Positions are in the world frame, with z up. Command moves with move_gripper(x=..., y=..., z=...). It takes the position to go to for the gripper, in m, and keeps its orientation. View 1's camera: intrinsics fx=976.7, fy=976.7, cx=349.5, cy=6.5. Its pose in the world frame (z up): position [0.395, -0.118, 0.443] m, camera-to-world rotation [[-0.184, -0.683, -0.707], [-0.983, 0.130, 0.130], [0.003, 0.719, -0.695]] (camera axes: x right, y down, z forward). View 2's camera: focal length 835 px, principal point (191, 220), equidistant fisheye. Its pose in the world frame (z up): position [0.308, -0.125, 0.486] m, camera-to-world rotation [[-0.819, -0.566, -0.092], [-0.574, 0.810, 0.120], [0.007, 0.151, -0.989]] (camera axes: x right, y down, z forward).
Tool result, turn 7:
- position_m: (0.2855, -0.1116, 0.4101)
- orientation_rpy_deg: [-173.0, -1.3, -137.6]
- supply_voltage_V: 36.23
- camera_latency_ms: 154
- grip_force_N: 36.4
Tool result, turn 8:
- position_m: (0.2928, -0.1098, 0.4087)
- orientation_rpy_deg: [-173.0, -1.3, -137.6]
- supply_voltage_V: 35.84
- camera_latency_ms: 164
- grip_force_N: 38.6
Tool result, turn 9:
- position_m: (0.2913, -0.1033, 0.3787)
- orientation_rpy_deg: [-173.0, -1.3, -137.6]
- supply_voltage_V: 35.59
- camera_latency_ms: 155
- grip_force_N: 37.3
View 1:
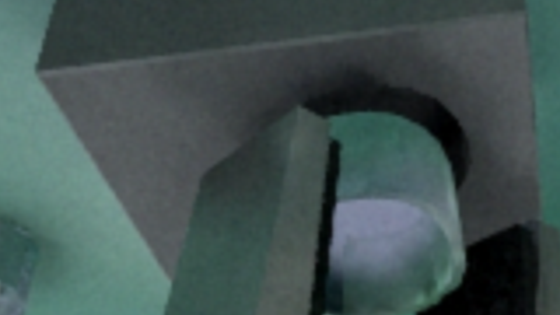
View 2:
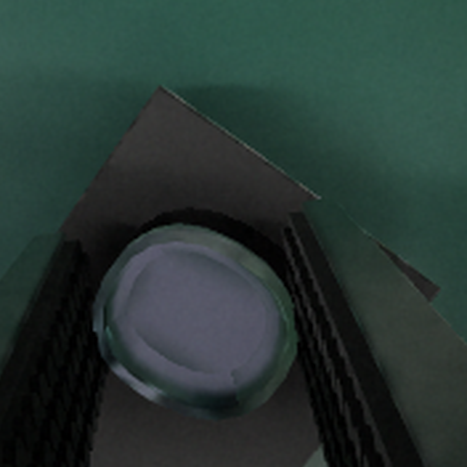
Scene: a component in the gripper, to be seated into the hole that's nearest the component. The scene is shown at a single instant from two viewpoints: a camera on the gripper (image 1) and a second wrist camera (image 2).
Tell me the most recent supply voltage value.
35.59 V

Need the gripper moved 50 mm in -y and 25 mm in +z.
move_gripper(x=0.2913, y=-0.1533, z=0.4037)

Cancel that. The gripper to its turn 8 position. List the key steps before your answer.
Now at (0.2913, -0.1033, 0.3787)
Move by (0.0015, -0.0065, 0.0300)
x: 0.2913 + 0.0015 = 0.2928
y: -0.1033 - 0.0065 = -0.1098
z: 0.3787 + 0.0300 = 0.4087
Final answer: move_gripper(x=0.2928, y=-0.1098, z=0.4087)

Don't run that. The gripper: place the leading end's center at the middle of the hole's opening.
move_gripper(x=0.2903, y=-0.1047, z=0.3746)
